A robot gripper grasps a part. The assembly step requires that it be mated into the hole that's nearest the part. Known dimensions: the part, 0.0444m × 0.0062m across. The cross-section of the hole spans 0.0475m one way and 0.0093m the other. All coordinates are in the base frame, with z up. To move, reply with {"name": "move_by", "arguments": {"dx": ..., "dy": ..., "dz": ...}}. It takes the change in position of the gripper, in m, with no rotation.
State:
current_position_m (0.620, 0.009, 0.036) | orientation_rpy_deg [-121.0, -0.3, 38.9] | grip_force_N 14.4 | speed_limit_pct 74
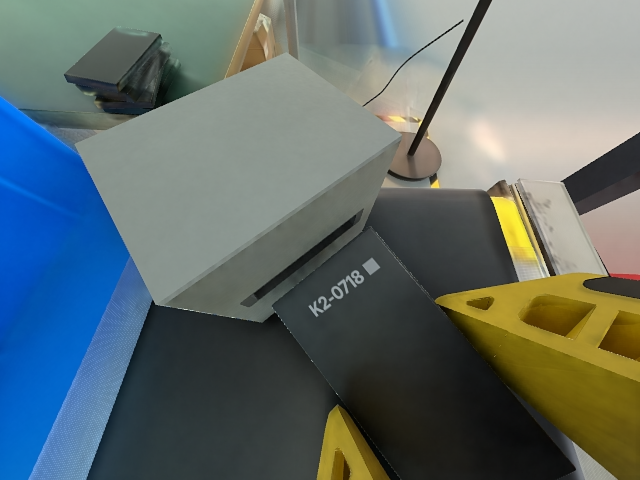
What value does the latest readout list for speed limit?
74%
